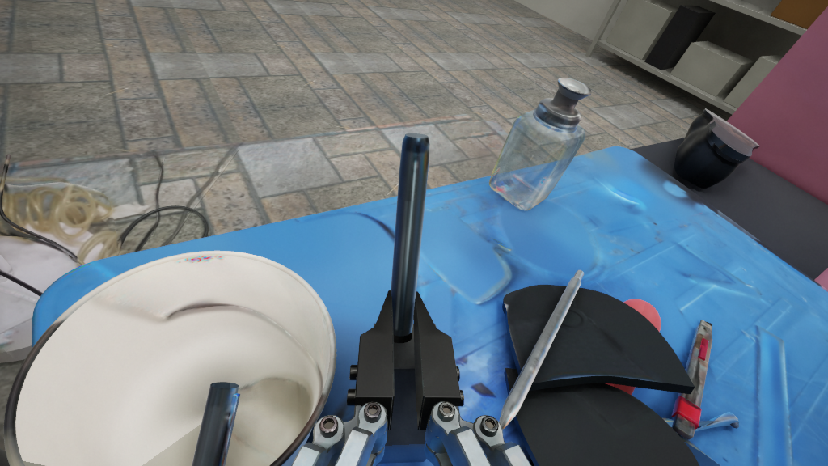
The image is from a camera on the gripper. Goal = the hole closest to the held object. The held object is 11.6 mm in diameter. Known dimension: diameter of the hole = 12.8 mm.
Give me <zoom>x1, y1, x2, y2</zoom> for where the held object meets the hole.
<zoom>330, 230, 460, 360</zoom>
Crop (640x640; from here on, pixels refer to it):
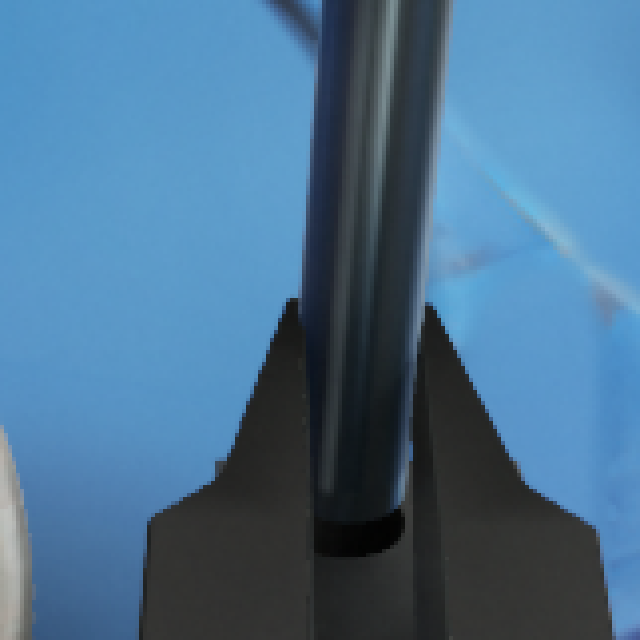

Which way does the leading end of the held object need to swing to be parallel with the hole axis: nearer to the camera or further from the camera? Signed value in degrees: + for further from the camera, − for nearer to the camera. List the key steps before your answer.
If it were straight, the held object would be seen about 57° from end-on
It's seen about 51° from end-on
Its tail end leans 57 - 51 = 6° nearer to the camera, so its leading end points further from the camera
Answer: -6

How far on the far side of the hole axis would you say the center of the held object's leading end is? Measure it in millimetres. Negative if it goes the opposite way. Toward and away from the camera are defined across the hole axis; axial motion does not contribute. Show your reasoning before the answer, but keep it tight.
Leading end at x=346, y=482, hole at x=341, y=518
Gap along the axis ≈ 5.5 mm
Pushed straight in, it lands at x=342, y=531
Its miss has a component of 12.5 px nearer to the camera
Scale that way ≈ 5.87 px/mm
Offset = 12.5 / 5.87 = 2.1 mm
Answer: -2.1

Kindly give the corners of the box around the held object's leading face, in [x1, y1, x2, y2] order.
[286, 444, 406, 522]

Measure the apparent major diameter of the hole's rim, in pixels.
130

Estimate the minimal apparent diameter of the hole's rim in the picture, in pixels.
74

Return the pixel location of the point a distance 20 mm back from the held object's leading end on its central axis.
x=361, y=309

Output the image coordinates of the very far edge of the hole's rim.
x=344, y=482

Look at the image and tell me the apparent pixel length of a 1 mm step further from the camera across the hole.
5.8

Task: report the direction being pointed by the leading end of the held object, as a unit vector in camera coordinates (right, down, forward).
[-0.08, 0.90, 0.42]

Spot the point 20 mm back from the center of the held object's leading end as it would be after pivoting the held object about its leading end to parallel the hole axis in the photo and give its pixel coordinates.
x=361, y=297
